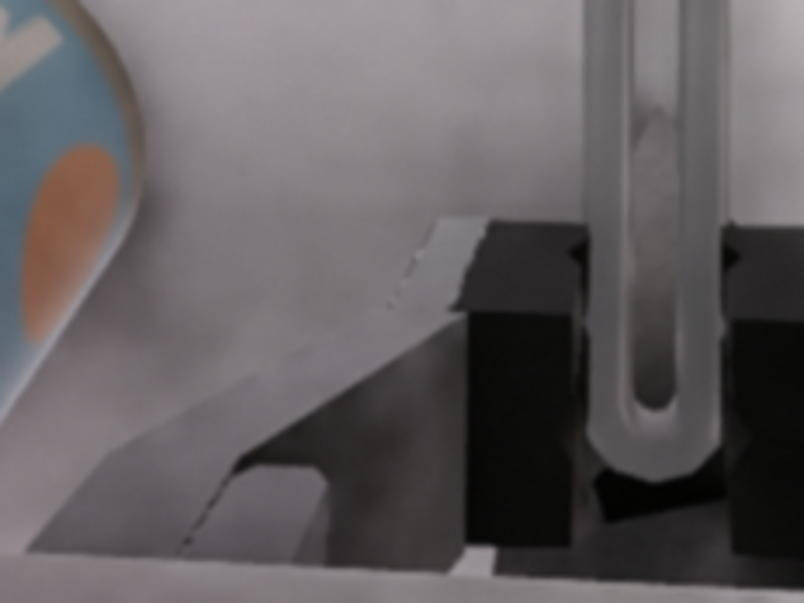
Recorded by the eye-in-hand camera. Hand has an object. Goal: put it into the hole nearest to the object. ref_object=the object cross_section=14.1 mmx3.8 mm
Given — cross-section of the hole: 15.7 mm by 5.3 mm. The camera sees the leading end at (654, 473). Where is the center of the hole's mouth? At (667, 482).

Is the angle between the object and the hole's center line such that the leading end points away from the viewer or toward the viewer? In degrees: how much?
Toward, 9°
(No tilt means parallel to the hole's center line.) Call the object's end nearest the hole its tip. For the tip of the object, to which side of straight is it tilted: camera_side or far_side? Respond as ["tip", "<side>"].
["tip", "camera_side"]
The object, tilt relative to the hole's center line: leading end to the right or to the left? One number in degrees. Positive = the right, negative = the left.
-19
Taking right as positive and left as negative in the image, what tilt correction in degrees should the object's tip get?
19°
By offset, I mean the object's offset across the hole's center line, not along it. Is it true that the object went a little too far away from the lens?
No
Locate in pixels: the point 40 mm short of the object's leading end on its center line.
(656, 46)
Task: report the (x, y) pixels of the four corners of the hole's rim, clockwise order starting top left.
(592, 470), (742, 438), (748, 494), (588, 527)
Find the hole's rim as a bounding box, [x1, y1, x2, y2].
[588, 438, 748, 527]
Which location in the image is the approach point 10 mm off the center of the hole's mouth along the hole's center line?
(639, 400)
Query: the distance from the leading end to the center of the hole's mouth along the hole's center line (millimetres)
3.2 mm
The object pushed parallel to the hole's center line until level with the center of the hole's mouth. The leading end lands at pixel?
(663, 499)
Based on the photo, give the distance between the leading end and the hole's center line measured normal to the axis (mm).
1.6 mm
